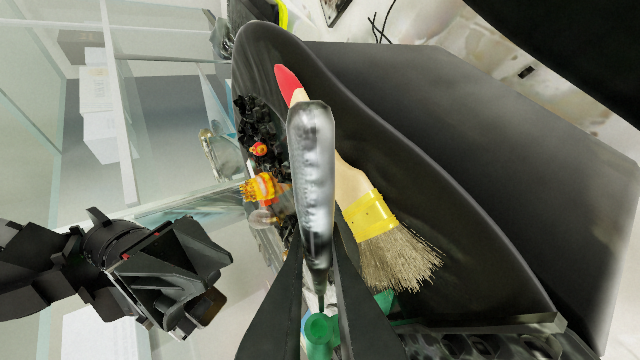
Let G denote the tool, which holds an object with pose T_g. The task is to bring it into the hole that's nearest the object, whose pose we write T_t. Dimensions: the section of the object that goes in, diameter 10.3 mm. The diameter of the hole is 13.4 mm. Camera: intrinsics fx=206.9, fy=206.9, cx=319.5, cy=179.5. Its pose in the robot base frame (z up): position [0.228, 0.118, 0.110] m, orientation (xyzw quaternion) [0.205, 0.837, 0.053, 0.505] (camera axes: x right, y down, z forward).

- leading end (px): (321, 310)
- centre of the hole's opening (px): (318, 327)
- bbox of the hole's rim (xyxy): [310, 318, 327, 338]
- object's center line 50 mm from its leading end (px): (318, 262)
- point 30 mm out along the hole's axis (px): (317, 305)
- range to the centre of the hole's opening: 19.0 cm
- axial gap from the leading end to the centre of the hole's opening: 3.8 mm
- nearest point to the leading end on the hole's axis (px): (318, 325)
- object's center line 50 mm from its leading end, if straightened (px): (320, 268)
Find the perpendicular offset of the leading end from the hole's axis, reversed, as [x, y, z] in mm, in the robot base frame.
[-5.5, 5.0, 7.8]
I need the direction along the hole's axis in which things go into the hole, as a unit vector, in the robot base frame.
[0.68, 0.74, 0.00]
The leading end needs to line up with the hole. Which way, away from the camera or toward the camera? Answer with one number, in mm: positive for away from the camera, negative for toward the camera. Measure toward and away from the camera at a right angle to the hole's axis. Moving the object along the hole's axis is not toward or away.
-10.5
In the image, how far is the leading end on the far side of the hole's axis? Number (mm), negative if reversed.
10.5
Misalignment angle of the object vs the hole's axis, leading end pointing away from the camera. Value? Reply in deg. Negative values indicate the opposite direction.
-6
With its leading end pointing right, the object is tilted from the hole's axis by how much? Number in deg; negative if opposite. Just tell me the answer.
1
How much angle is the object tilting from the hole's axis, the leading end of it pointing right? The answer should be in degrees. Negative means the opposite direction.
1
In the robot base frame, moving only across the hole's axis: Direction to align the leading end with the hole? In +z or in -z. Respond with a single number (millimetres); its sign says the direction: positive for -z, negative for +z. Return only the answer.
-7.8
